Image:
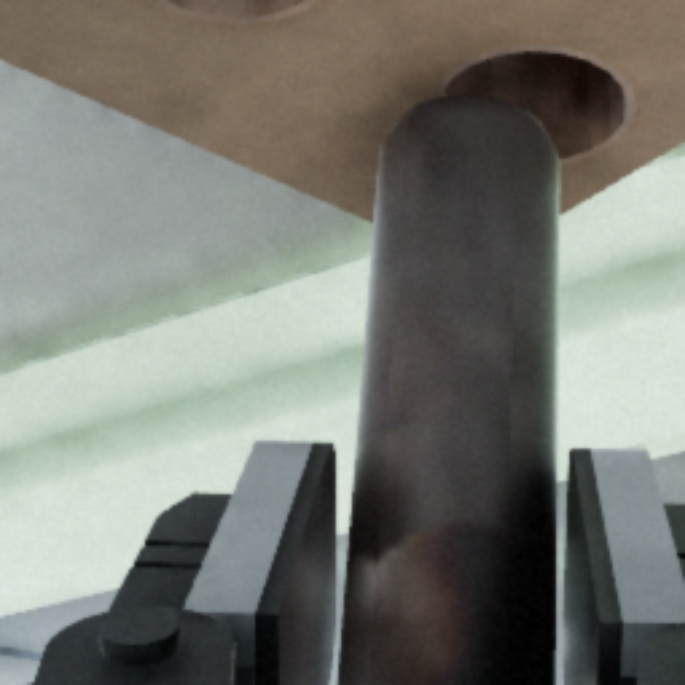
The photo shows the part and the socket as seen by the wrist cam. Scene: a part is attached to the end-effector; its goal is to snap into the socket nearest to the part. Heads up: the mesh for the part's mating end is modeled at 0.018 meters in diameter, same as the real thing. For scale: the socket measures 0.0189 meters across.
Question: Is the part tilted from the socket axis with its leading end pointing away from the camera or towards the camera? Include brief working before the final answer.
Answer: Leading end at (470,134)
50 mm back along its center line: (448,634)
If it were straight, that would be at (467,620)
The difference has a component of 16.4 px away from the camera
At about 3.97 px/mm, that's 16.4 / 3.97 = 4.1 mm
Its tail end leans asin(4.1 / 50) = 5° that way, so its leading end points towards the camera
=> towards
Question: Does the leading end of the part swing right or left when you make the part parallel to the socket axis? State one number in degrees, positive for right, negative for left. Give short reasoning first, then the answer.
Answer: Leading end at (470,134)
50 mm back along its center line: (448,634)
If it were straight, that would be at (467,620)
The difference has a component of 20.1 px left
At about 11.72 px/mm, that's 20.1 / 11.72 = 1.7 mm
Its tail end leans asin(1.7 / 50) = 2° that way, so its leading end points right
=> -2
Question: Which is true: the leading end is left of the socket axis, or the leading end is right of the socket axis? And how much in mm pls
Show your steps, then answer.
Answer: Leading end at (470,134), socket at (532,109)
Gap along the axis ≈ 3.4 mm
Pushed straight in, it lands at (470,106)
Its miss has a component of 62.6 px left
Scale that way ≈ 9.93 px/mm
Offset = 62.6 / 9.93 = 6.3 mm
=> 6.3 mm left
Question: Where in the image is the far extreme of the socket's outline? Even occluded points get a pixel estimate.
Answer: (531,162)
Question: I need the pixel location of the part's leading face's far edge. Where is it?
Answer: (471,174)
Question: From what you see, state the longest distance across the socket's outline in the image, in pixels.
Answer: 187
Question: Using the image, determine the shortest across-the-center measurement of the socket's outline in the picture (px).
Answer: 109
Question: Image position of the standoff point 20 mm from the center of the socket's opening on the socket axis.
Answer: (535,280)
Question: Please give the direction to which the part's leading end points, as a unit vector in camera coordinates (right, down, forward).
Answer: [0.03, -0.88, 0.47]
